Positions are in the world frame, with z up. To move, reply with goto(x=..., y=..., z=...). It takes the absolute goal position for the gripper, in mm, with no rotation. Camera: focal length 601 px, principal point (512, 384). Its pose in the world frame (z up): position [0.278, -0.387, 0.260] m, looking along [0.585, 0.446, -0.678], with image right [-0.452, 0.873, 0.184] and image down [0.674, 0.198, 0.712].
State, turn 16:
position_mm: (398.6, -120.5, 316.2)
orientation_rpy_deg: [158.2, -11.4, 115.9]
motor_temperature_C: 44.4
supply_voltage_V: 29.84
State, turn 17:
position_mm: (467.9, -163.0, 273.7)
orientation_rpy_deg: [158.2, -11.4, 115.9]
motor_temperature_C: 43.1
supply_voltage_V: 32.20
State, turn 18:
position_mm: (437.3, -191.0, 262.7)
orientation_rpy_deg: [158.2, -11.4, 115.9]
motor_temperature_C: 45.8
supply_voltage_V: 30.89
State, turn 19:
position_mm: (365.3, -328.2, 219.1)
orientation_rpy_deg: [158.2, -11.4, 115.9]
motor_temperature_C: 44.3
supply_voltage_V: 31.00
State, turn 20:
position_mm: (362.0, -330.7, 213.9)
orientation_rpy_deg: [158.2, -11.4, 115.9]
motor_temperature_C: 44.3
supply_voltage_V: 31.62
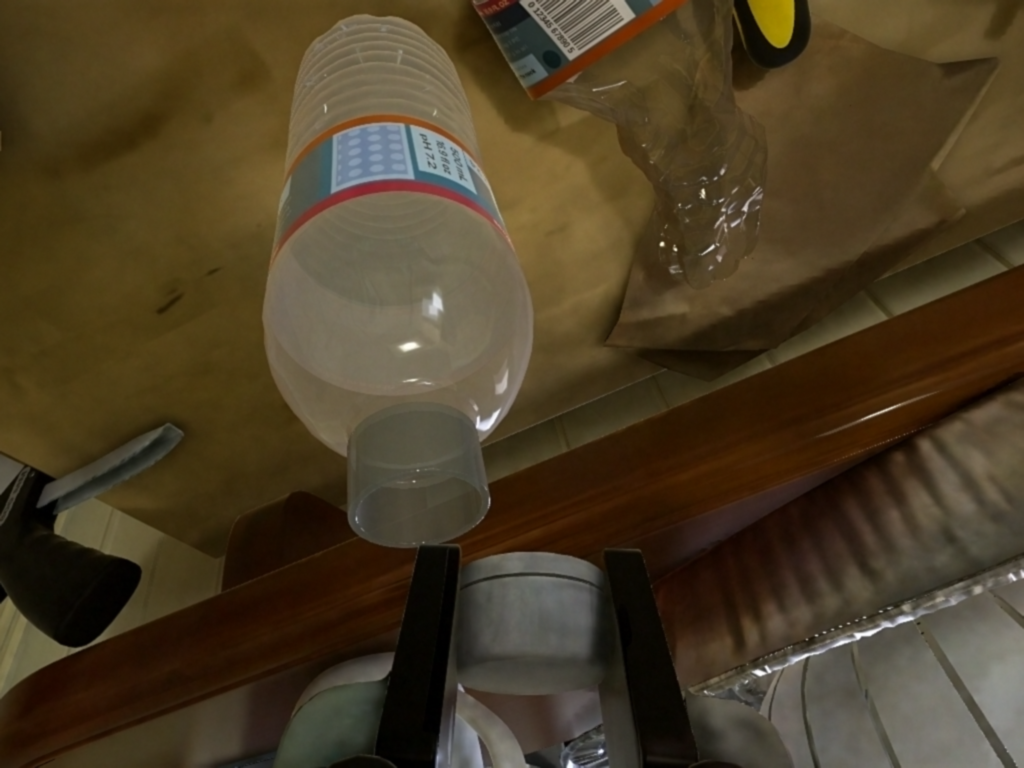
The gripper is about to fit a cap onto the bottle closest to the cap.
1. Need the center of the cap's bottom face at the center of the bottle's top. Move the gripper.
goto(x=367.5, y=-347.0, z=198.3)
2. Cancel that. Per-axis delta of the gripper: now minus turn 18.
(-75.3, -139.7, -48.8)
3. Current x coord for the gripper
362.0 mm
